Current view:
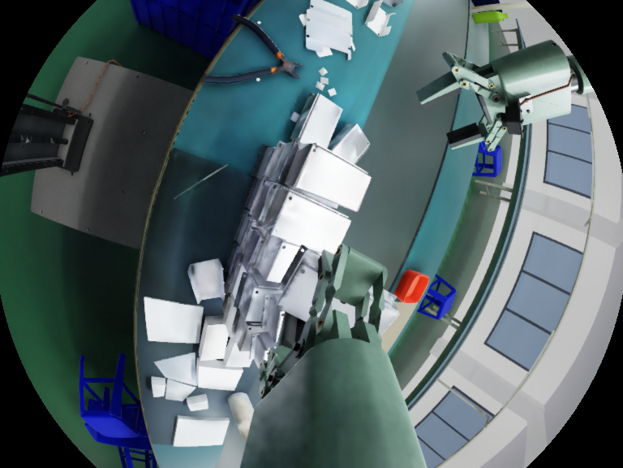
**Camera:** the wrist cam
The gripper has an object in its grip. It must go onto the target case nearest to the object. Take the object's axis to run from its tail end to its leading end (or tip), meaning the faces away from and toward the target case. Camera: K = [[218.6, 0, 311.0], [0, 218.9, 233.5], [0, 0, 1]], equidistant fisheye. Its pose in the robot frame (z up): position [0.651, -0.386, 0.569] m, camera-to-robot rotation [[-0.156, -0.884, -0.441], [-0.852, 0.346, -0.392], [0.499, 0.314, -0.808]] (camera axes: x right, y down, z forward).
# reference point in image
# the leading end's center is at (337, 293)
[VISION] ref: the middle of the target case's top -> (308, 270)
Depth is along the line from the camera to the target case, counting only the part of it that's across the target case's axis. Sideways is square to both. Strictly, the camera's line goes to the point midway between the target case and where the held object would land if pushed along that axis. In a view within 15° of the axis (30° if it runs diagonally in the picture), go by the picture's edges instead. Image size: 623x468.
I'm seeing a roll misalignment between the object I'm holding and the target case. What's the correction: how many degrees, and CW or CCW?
2° CCW
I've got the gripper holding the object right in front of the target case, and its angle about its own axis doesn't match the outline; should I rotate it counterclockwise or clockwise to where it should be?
Rotate it 2° counterclockwise.
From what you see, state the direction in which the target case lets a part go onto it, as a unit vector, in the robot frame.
[0.00, 0.00, -1.00]
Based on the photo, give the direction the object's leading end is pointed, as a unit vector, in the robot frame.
[-0.22, -0.56, -0.80]
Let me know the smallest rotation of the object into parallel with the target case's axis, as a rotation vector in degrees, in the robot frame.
[35, -14, 0]
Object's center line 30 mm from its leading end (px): (337, 310)
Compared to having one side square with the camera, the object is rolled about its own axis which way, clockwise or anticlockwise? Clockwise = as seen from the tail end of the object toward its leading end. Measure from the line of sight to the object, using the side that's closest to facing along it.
Clockwise
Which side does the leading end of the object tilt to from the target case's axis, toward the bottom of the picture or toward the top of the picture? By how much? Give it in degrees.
Up, 22°
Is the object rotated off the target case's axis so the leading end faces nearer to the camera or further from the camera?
Further
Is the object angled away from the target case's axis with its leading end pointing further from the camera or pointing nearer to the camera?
Further
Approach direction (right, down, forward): [-0.50, -0.31, 0.81]
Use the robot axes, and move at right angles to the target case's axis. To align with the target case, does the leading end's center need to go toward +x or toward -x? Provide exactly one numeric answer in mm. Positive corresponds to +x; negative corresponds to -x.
-9.9
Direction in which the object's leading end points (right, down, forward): [0.12, -0.25, 0.96]
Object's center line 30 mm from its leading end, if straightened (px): (357, 309)
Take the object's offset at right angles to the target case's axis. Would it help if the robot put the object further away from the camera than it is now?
Yes
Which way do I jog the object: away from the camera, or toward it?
away
